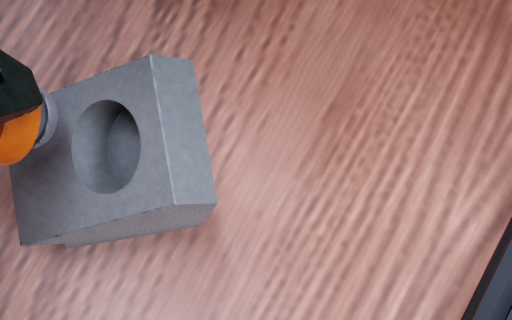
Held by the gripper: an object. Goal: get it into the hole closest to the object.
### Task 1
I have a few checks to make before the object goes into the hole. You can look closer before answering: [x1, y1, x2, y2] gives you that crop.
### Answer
[0, 20, 220, 240]
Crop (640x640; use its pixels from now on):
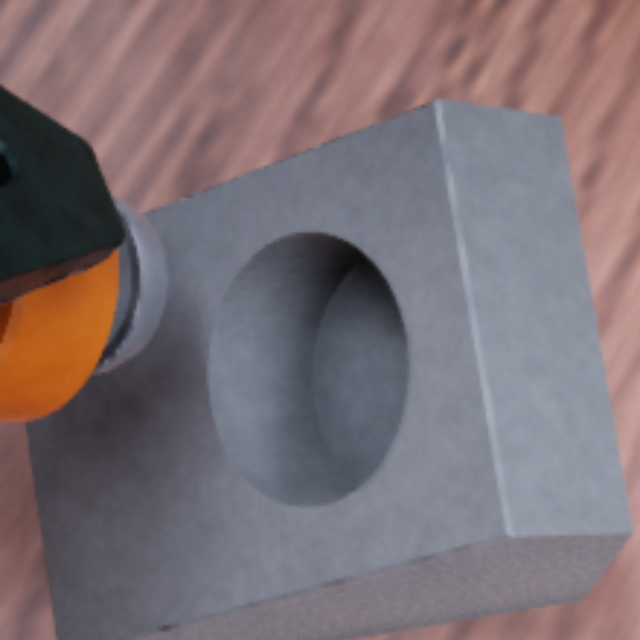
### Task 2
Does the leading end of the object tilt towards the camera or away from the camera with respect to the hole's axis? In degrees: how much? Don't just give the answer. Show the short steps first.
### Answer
Leading end at (114, 283)
10 mm back along its center line: (46, 279)
If it were straight, that would be at (47, 279)
The difference has a component of 0.7 px away from the camera
At about 6.06 px/mm, that's 0.7 / 6.06 = 0.1 mm
Its rear end leans asin(0.1 / 10) = 1° that way, so its leading end points towards the camera
Answer: 1° towards
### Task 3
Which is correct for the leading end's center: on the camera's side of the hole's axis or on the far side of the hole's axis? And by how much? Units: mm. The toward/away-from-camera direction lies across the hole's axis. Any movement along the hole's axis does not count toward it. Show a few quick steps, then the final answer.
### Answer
Leading end at (114, 283), hole at (305, 369)
Gap along the axis ≈ 26.1 mm
Pushed straight in, it lands at (276, 294)
Its miss has a component of 32.5 px away from the camera
Scale that way ≈ 5.99 px/mm
Offset = 32.5 / 5.99 = 5.4 mm
Answer: 5.4 mm to the far side
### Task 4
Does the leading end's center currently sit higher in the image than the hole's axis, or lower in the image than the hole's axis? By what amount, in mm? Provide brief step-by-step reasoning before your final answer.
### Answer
Leading end at (114, 283), hole at (305, 369)
Gap along the axis ≈ 26.1 mm
Pushed straight in, it lands at (276, 294)
Its miss has a component of 73.8 px up in the image
Scale that way ≈ 8.25 px/mm
Offset = 73.8 / 8.25 = 8.9 mm
Answer: 8.9 mm higher
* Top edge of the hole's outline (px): (312, 231)
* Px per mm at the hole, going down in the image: 8.3
